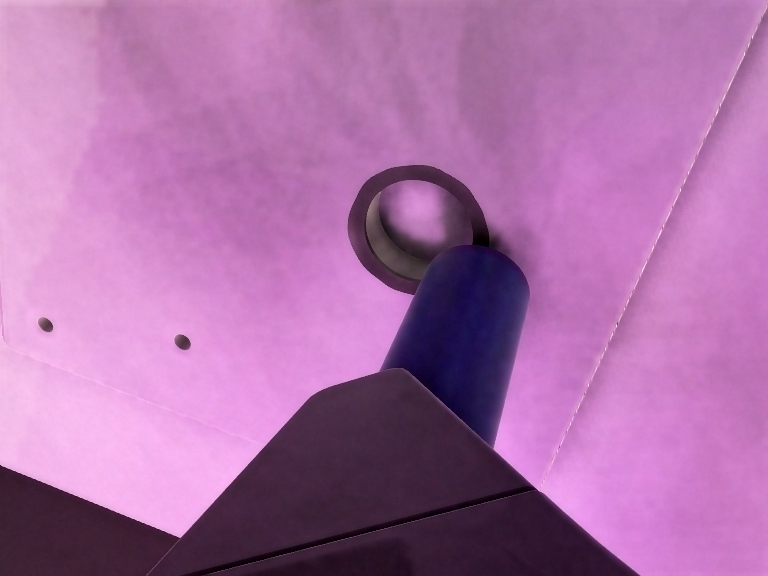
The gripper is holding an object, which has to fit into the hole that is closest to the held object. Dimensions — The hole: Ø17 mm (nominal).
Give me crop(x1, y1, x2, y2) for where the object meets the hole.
crop(250, 60, 670, 480)
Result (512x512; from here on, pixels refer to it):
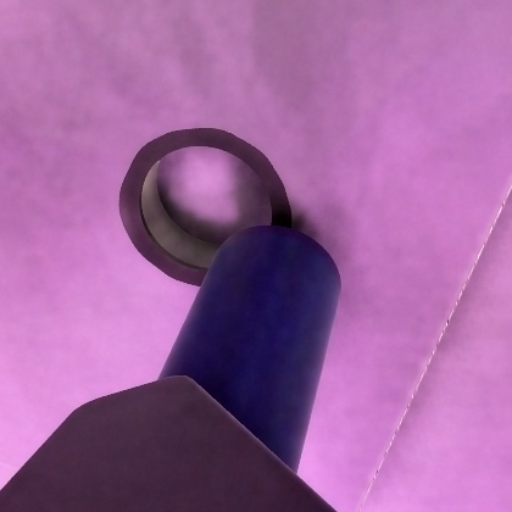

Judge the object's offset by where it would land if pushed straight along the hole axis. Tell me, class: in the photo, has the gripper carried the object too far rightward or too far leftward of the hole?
It has carried it too far rightward.

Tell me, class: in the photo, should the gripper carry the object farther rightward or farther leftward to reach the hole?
It should carry it farther leftward.

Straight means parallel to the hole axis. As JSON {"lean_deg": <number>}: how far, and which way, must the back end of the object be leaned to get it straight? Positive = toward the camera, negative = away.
{"lean_deg": 6}

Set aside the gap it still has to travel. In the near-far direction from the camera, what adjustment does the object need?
Move it nearer the camera.
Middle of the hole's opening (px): [204, 210]
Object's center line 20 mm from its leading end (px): [238, 384]
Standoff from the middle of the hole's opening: 4 mm
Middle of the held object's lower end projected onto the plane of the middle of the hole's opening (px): [281, 264]
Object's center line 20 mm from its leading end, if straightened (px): [243, 369]
